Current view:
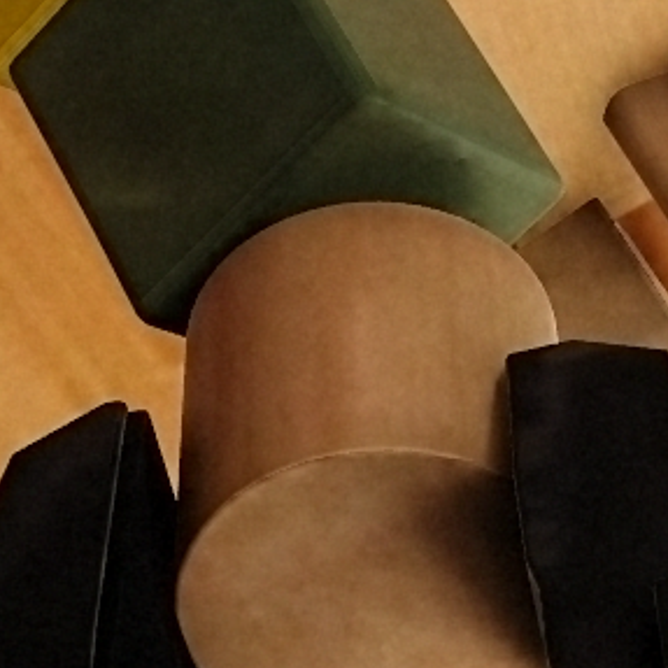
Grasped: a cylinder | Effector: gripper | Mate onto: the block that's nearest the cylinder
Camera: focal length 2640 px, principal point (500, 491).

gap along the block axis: 0.0080 m
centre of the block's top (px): (363, 259)
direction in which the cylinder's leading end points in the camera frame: [-0.06, -0.66, 0.75]
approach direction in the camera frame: [-0.44, -0.77, 0.45]
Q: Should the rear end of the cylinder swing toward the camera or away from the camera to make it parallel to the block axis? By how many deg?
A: 24° away
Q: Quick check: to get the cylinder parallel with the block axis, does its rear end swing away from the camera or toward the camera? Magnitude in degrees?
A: 24° away
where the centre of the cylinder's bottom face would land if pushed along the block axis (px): (328, 273)
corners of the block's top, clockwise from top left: (133, 329), (372, 95), (579, 193), (355, 399)
